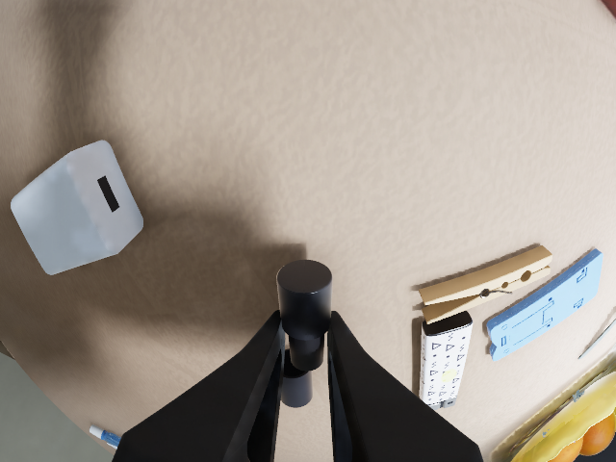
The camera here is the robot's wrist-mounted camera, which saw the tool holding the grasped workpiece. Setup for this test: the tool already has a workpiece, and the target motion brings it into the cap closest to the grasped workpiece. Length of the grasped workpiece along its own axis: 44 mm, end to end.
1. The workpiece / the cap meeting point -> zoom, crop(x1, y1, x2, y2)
crop(210, 230, 390, 410)
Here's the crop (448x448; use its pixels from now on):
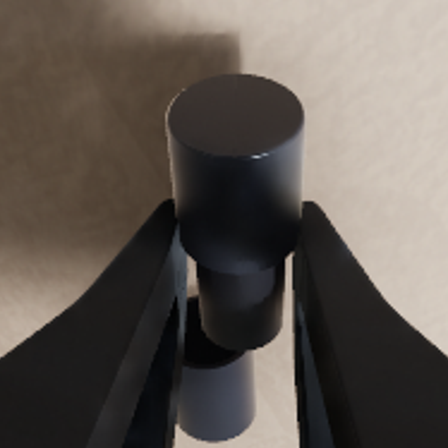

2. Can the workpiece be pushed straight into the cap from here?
Not yet. Move the workpiece 0.0064 m left and 0.0069 m away from the camera. Then slide it straight in.

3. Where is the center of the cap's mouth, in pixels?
[205, 329]

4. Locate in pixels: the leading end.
[242, 318]

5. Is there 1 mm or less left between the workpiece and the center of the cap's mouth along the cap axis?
No

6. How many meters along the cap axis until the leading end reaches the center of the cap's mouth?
0.0119 m

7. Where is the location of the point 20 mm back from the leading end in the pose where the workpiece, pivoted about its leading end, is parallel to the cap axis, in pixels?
[238, 235]

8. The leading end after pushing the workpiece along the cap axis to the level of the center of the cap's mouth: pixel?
[244, 357]
